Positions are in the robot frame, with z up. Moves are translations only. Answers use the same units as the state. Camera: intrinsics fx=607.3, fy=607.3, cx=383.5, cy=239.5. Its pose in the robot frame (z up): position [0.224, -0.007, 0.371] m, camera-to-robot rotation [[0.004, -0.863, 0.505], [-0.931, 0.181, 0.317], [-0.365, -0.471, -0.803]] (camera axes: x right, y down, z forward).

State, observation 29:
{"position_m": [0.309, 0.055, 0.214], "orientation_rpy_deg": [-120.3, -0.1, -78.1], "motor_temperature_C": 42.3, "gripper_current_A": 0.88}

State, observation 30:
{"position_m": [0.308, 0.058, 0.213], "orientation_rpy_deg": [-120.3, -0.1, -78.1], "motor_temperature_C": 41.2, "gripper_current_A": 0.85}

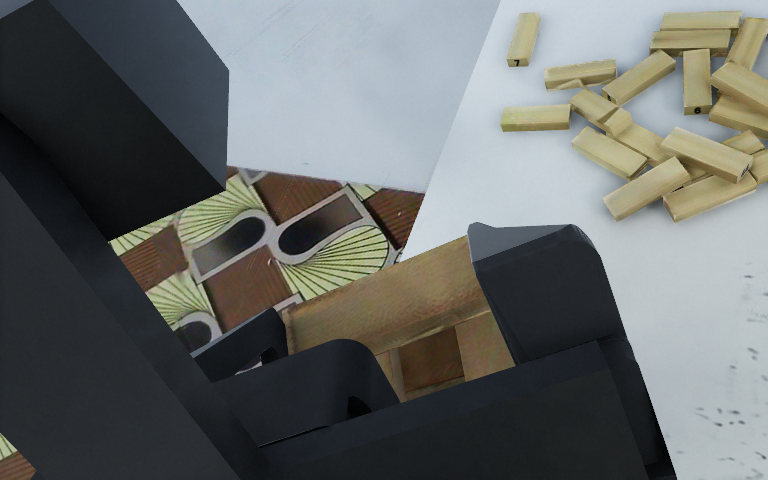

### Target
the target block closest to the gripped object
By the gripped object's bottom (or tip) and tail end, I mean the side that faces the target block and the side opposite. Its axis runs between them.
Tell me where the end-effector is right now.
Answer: [0.308, 0.058, 0.213]
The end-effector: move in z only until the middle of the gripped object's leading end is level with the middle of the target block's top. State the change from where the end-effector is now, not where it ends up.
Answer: [0.000, 0.000, -0.046]
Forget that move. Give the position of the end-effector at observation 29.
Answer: [0.309, 0.055, 0.214]
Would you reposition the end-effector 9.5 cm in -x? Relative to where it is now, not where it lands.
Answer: [-0.095, 0.000, 0.000]
